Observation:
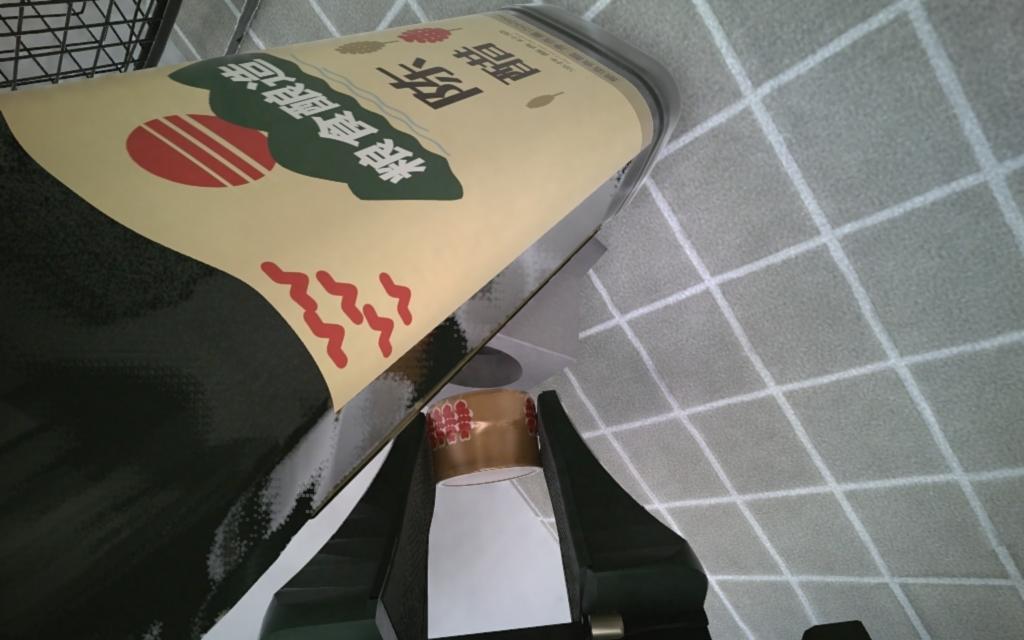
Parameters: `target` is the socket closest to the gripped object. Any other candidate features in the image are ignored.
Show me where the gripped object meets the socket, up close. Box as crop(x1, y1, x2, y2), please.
crop(370, 260, 650, 540)
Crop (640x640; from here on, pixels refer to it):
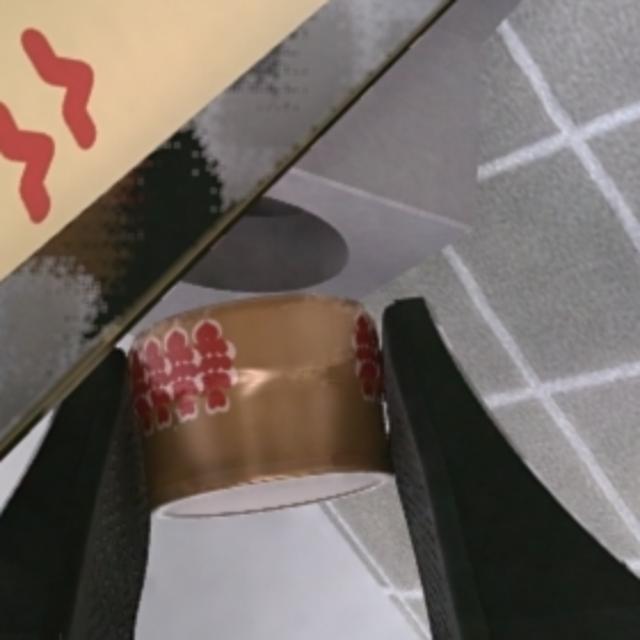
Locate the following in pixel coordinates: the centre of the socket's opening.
(228, 244)
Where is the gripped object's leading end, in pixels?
(251, 329)
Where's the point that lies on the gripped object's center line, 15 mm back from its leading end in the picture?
(265, 440)
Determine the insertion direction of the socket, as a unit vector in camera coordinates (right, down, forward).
[0.09, -0.86, 0.50]
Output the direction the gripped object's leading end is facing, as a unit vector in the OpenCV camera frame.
[-0.15, -0.91, 0.39]
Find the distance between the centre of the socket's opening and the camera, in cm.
18.0 cm
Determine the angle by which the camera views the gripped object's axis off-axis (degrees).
76
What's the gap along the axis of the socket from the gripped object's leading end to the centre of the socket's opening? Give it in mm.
15 mm
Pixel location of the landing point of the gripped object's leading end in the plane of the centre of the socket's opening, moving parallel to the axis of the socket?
(264, 233)
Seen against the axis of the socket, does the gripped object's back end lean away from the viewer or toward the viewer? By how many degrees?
5 degrees away
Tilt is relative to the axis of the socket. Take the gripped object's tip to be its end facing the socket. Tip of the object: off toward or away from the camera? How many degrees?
Toward, 5°
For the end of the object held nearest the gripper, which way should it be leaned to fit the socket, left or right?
left
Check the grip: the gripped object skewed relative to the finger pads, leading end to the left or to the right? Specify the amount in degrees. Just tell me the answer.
2 degrees left
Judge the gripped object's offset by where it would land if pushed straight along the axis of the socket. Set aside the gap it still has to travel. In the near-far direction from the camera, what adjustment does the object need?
Move it farther from the camera.
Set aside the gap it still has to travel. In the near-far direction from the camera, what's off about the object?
It's too near the camera.
